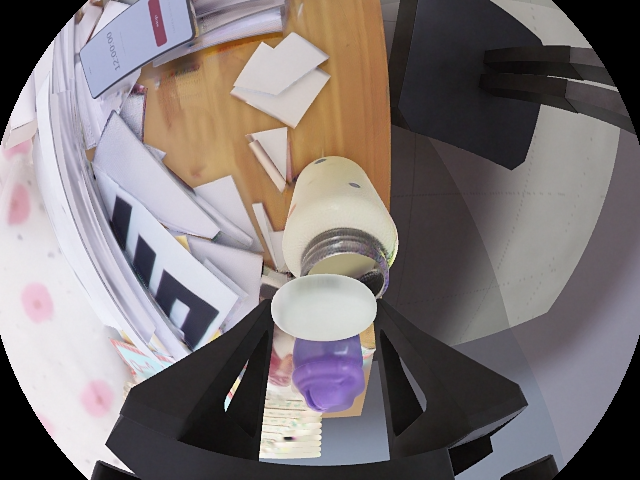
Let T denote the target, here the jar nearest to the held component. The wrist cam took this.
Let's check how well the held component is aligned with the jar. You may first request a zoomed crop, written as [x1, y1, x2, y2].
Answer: [220, 140, 440, 360]
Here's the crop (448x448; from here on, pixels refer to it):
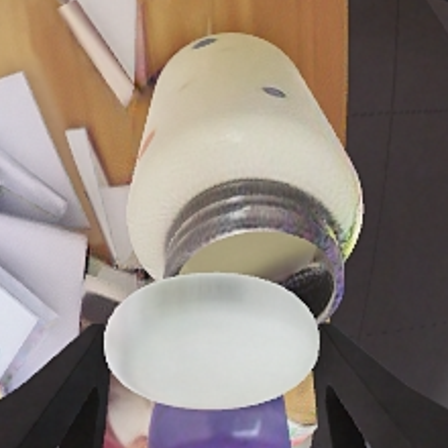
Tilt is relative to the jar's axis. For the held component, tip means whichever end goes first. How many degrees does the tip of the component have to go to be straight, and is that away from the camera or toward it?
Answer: 10°, away from the camera
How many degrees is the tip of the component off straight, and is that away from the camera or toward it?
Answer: 10°, toward the camera
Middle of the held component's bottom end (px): (211, 323)
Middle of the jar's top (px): (256, 296)
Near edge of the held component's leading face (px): (202, 267)
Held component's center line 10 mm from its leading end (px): (211, 360)
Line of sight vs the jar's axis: 46°
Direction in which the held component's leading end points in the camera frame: [0.00, -0.70, 0.72]
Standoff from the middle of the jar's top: 0.0096 m
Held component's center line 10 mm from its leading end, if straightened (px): (212, 356)
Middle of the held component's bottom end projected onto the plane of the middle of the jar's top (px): (210, 296)
